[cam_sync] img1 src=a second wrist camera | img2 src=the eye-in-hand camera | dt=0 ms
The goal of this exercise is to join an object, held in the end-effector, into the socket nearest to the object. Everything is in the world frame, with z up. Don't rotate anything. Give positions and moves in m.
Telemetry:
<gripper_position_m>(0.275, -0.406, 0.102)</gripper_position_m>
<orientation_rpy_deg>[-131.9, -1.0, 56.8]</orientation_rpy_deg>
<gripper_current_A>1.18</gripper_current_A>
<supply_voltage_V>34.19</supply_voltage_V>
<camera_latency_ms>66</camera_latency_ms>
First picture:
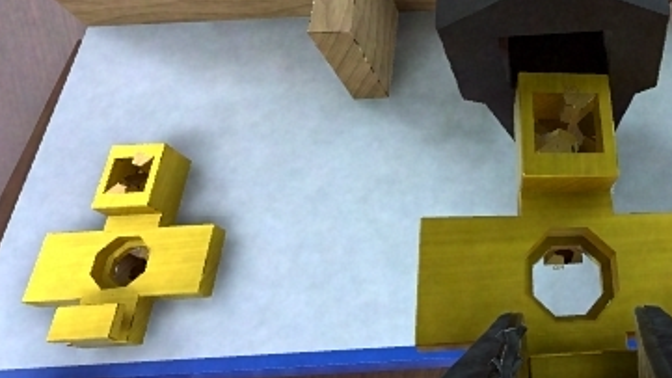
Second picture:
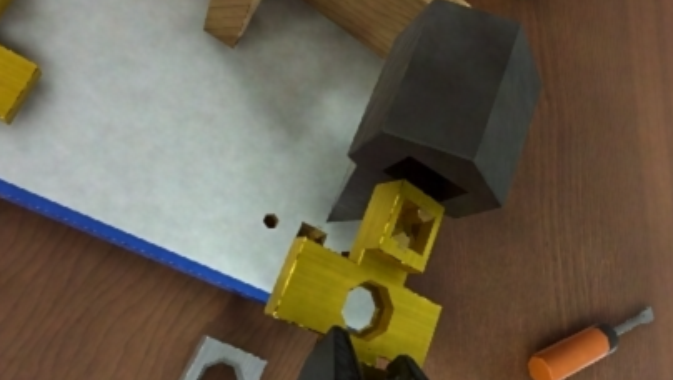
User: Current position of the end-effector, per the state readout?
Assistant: (0.275, -0.406, 0.102)
